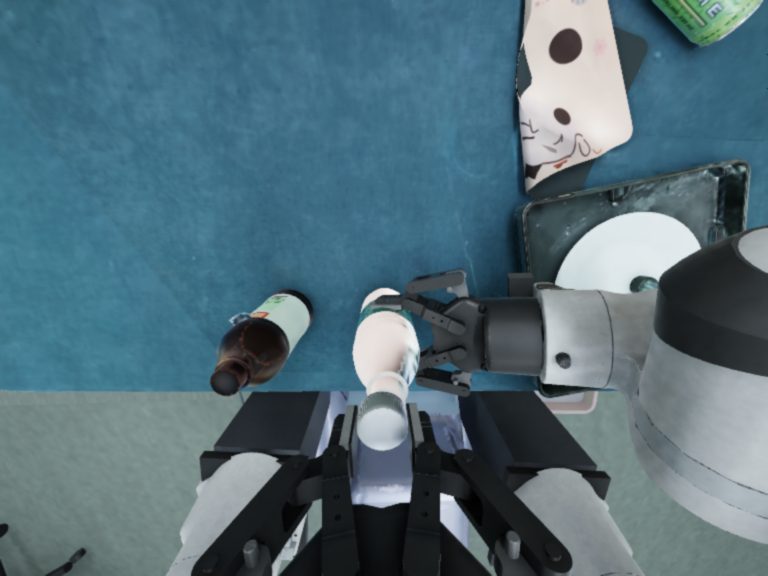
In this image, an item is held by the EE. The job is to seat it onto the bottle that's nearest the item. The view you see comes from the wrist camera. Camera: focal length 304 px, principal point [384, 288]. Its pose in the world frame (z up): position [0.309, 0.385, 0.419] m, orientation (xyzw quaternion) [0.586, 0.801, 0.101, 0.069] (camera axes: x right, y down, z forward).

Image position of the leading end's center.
[382, 412]
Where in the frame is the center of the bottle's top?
[387, 403]
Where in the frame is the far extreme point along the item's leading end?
[382, 433]
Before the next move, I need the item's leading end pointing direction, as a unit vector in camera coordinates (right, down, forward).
[-0.01, -0.23, 0.97]
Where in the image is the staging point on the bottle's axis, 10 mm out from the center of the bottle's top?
[388, 412]
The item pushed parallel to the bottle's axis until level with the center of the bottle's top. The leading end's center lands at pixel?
[382, 402]
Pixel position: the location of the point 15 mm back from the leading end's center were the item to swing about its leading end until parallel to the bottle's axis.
[382, 427]
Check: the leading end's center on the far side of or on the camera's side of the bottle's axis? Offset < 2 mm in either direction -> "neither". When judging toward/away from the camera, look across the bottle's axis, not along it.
neither
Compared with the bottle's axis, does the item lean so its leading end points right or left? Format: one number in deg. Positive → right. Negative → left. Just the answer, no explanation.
0
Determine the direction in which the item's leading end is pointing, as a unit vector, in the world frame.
[0.02, 0.01, -1.00]
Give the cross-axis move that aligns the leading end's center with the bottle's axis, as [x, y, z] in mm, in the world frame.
[-0.8, 3.8, 0.0]
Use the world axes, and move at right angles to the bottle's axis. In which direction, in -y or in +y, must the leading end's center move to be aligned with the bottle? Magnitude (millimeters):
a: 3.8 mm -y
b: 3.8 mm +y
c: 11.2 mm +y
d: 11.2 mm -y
b
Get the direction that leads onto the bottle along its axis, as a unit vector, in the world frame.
[0.00, 0.00, -1.00]
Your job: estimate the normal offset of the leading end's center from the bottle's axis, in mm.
3.9 mm
